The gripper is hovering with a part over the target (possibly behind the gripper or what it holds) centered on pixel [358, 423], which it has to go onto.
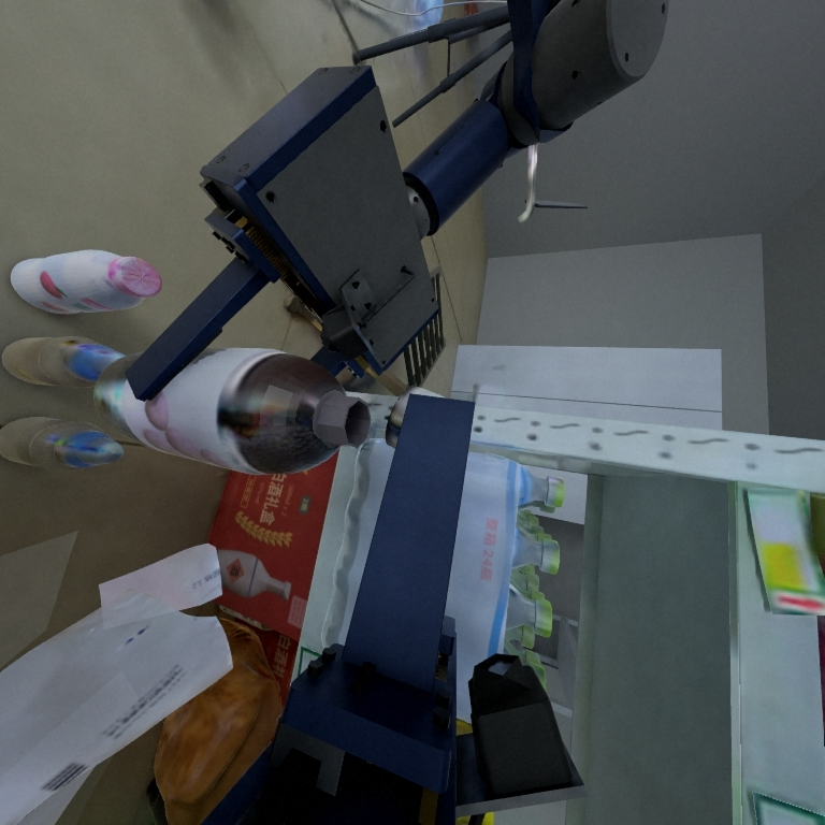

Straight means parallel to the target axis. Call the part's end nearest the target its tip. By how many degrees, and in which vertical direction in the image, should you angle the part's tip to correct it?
16° down
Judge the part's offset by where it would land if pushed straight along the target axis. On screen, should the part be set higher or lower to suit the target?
lower
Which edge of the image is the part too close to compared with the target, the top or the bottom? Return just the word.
top
